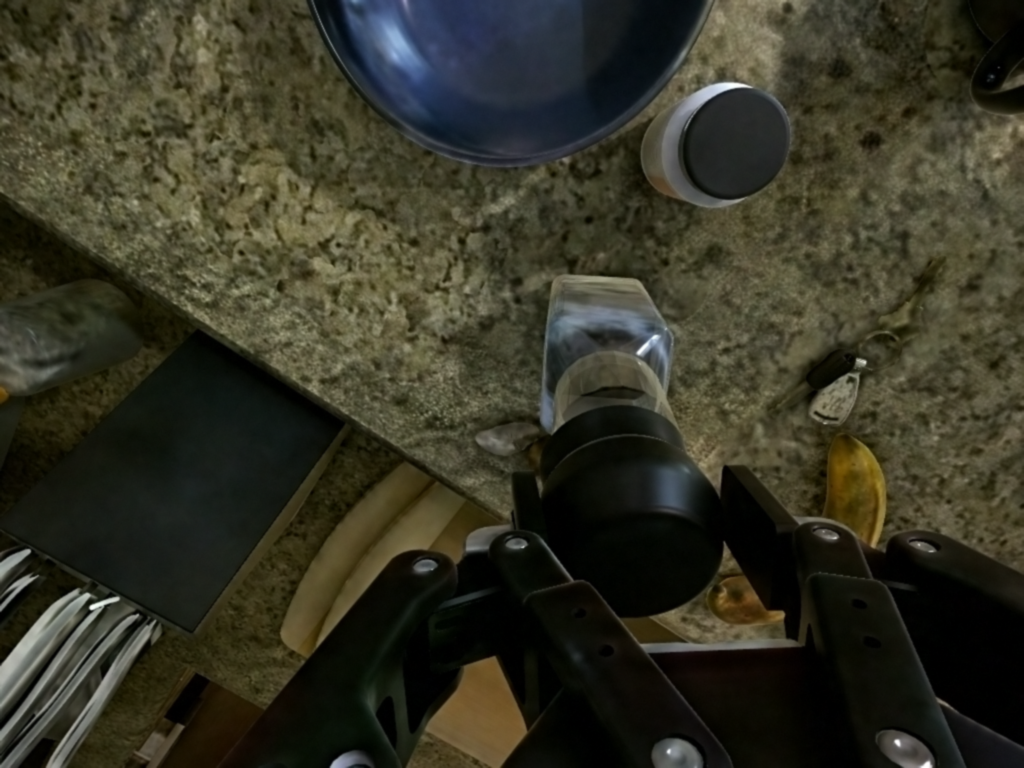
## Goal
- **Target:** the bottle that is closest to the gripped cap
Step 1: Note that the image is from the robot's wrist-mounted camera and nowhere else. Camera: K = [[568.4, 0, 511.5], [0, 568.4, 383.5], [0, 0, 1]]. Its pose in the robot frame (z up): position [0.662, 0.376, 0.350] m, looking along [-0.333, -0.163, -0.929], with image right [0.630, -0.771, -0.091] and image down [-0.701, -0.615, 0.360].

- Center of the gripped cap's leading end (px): (612,464)
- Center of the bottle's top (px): (615,447)
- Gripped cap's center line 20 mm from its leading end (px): (623,509)
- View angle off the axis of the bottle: 28°
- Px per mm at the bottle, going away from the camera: 2.6
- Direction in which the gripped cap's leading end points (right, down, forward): [-0.02, -0.54, 0.84]
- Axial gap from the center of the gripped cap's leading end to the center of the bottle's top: 11.5 mm
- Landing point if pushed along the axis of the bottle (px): (609,448)
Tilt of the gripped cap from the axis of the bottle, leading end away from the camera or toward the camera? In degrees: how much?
Toward, 13°
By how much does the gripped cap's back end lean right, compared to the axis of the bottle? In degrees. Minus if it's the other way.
+4
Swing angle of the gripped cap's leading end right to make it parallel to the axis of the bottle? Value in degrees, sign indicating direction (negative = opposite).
+4
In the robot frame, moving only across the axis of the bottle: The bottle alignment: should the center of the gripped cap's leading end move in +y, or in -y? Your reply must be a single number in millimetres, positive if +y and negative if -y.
-1.3
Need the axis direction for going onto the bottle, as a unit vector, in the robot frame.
[0.00, 0.00, -1.00]
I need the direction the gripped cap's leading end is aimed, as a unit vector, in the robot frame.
[0.09, 0.22, -0.97]
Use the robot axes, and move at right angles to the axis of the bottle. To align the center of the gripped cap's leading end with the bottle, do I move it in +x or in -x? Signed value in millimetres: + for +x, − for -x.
+1.5
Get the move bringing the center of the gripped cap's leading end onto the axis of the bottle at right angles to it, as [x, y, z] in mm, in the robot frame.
[1.5, -1.3, 0.0]
